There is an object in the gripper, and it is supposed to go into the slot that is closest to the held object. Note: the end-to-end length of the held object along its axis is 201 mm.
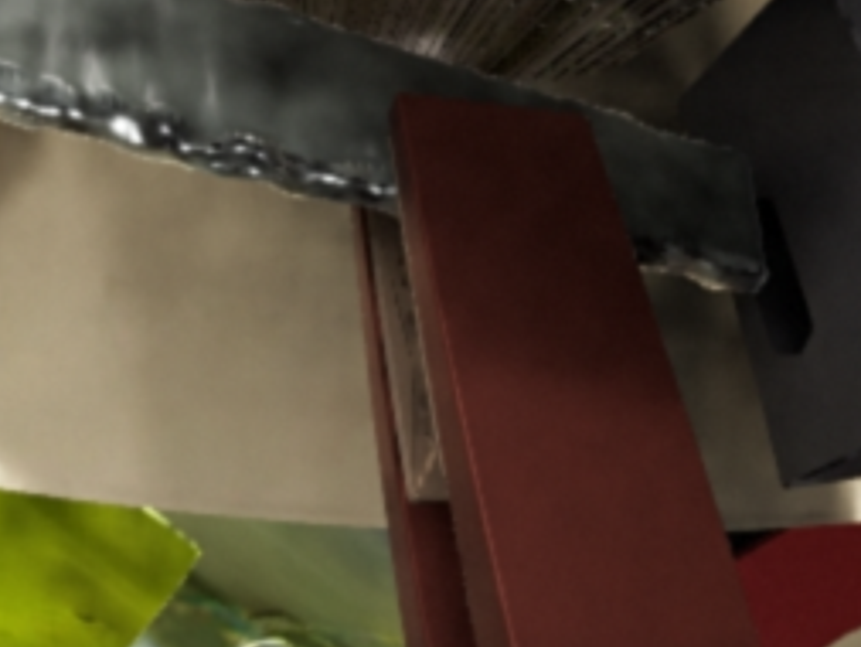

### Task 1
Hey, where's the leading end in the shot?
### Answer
(752, 223)
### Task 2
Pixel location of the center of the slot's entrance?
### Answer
(772, 276)
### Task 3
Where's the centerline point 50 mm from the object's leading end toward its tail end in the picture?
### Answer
(400, 125)
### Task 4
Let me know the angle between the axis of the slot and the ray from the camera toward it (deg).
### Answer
47°
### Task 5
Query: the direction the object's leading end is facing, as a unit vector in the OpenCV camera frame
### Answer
[0.91, 0.25, 0.34]
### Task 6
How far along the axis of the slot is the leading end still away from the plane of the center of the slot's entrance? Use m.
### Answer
0.004 m
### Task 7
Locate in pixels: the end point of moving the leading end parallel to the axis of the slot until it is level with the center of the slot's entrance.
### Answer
(771, 226)
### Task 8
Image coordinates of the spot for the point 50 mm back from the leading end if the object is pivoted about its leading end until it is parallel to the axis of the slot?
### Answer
(403, 181)
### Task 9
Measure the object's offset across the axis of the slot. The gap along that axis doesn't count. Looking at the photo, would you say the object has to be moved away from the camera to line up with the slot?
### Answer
No
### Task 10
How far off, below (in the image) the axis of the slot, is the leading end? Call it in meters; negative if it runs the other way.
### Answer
-0.007
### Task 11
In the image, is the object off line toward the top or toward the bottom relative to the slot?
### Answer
Toward the top
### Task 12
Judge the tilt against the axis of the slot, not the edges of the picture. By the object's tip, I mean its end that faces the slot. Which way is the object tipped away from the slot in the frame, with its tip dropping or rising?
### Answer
dropping
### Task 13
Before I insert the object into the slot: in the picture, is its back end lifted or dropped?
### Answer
Lifted
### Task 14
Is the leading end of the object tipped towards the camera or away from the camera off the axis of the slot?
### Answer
towards
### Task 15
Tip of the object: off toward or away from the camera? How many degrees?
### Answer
Toward, 6°
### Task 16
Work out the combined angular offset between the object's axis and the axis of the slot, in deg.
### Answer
10°
